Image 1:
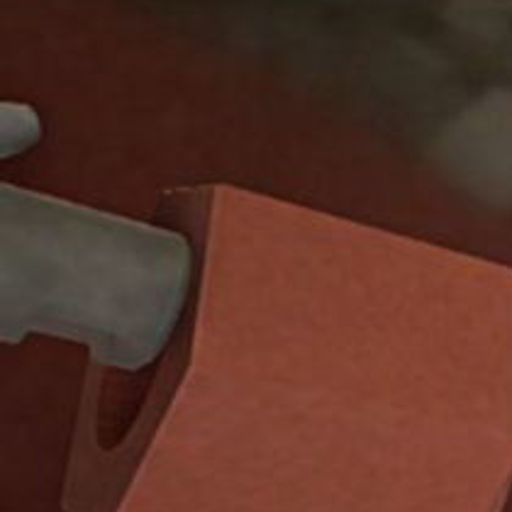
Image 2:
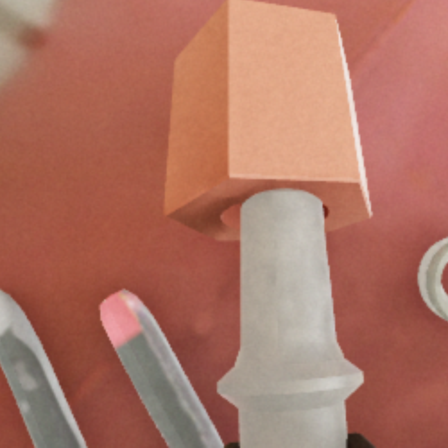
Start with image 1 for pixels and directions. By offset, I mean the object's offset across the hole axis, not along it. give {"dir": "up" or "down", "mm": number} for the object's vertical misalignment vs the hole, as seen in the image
{"dir": "up", "mm": 6.1}
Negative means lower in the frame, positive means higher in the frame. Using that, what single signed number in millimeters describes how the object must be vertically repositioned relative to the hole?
-6.1 mm
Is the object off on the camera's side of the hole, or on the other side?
the camera's side
